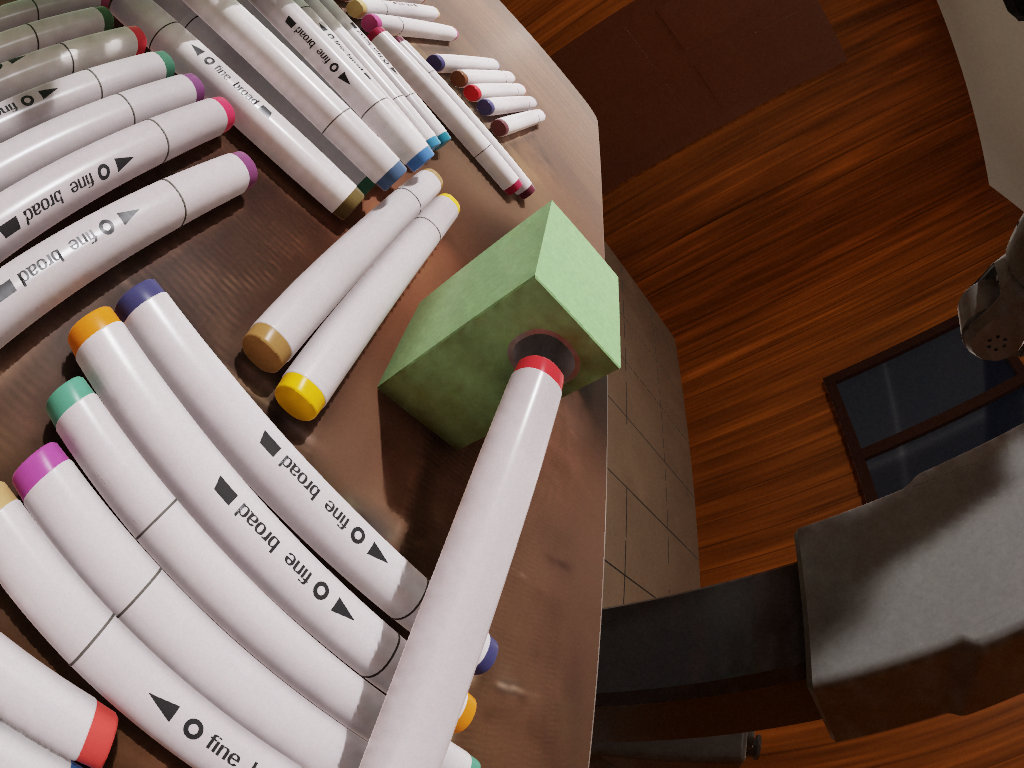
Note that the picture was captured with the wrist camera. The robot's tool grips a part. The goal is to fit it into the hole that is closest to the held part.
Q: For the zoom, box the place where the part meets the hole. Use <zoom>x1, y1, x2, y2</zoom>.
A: <zoom>420, 320, 680, 580</zoom>
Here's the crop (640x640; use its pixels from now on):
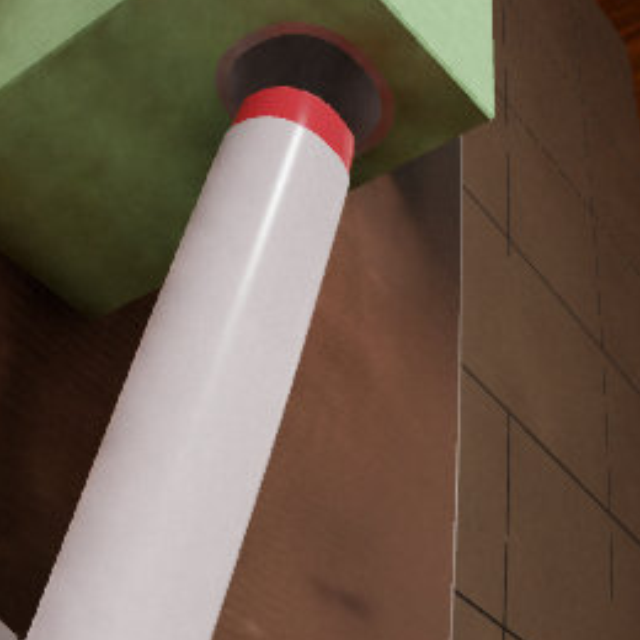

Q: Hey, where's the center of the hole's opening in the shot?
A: (305, 97)

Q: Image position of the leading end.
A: (299, 124)

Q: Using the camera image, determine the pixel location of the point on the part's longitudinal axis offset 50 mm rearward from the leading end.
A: (163, 517)

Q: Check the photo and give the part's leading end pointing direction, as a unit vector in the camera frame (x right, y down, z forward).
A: [0.29, -0.77, 0.57]

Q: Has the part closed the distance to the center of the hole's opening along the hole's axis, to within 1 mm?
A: no

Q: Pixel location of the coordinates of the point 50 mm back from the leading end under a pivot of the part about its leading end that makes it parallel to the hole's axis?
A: (235, 497)

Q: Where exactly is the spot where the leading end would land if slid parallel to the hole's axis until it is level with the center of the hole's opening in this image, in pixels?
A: (305, 87)

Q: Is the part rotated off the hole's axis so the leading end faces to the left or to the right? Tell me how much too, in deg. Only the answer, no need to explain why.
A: right, 7.5°

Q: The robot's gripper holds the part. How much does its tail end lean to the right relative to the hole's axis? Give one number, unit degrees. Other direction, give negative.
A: -7.5

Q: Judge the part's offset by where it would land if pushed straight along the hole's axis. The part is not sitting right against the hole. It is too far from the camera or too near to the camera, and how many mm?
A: Too near to the camera, by 1.6 mm.

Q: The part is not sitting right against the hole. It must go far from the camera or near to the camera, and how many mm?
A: Far from the camera, by 1.6 mm.

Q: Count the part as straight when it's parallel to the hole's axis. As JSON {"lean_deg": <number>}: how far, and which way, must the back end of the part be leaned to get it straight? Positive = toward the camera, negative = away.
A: {"lean_deg": 9.5}

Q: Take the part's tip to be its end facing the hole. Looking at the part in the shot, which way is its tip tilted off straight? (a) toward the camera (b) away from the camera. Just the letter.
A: a

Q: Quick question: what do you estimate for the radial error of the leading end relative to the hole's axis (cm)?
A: 0.16 cm
